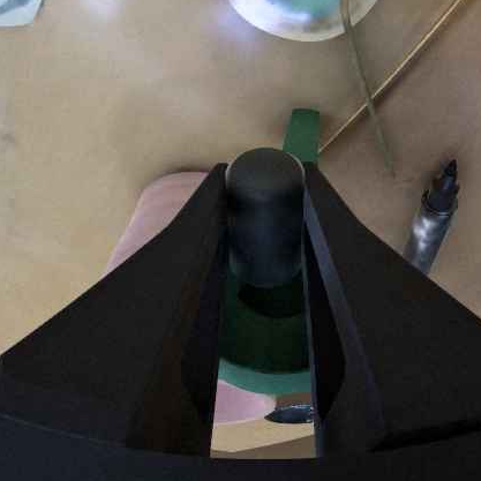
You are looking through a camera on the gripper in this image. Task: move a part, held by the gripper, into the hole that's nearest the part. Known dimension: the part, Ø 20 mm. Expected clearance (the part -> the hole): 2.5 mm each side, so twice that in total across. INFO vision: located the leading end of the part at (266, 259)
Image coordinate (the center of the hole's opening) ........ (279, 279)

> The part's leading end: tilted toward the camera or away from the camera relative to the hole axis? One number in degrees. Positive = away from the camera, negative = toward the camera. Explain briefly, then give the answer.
Leading end at (266, 259)
30 mm back along its center line: (265, 184)
If it were straight, that would be at (267, 186)
The difference has a component of 1.9 px away from the camera
At about 3.05 px/mm, that's 1.9 / 3.05 = 0.6 mm
Its rear end leans asin(0.6 / 30) = 1° that way, so its leading end points toward the camera
Answer: -1
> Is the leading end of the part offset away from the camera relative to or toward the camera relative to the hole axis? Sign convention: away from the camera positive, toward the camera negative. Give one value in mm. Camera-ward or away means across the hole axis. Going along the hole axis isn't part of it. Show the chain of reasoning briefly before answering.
Leading end at (266, 259), hole at (279, 279)
Gap along the axis ≈ 4.3 mm
Pushed straight in, it lands at (265, 267)
Its miss has a component of 11.2 px away from the camera
Scale that way ≈ 2.87 px/mm
Offset = 11.2 / 2.87 = 3.9 mm
Answer: 3.9
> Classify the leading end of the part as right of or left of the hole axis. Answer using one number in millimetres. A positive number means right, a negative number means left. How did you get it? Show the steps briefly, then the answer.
Leading end at (266, 259), hole at (279, 279)
Gap along the axis ≈ 4.3 mm
Pushed straight in, it lands at (265, 267)
Its miss has a component of 14.3 px left
Scale that way ≈ 3.55 px/mm
Offset = 14.3 / 3.55 = 4.0 mm
Answer: -4.0
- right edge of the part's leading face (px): (302, 259)
